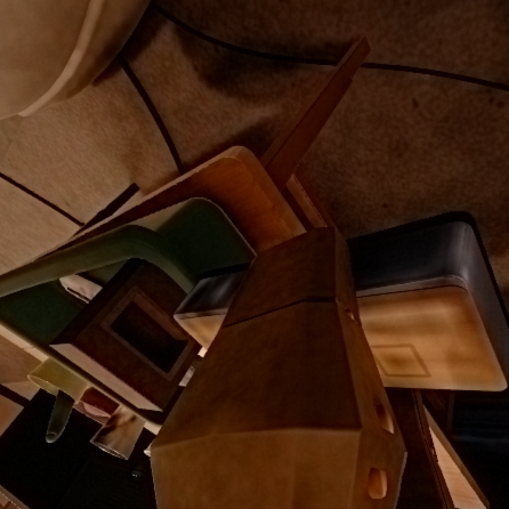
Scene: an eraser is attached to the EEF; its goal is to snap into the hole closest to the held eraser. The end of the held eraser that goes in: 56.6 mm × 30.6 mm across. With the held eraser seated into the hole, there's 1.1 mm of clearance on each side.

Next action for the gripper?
Move the eraser 24.7 mm further from the camera. Then guide it straight in.
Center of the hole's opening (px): [153, 334]
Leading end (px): [221, 328]
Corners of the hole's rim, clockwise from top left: [138, 292], [189, 340], [167, 374], [109, 326]
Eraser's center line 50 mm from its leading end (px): [292, 322]
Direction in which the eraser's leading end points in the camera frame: [-0.77, 0.13, 0.62]
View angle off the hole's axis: 31°
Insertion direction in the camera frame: [-0.79, 0.13, 0.60]
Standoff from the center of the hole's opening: 108.3 mm
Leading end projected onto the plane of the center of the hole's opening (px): [121, 337]
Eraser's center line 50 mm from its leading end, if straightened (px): [294, 322]
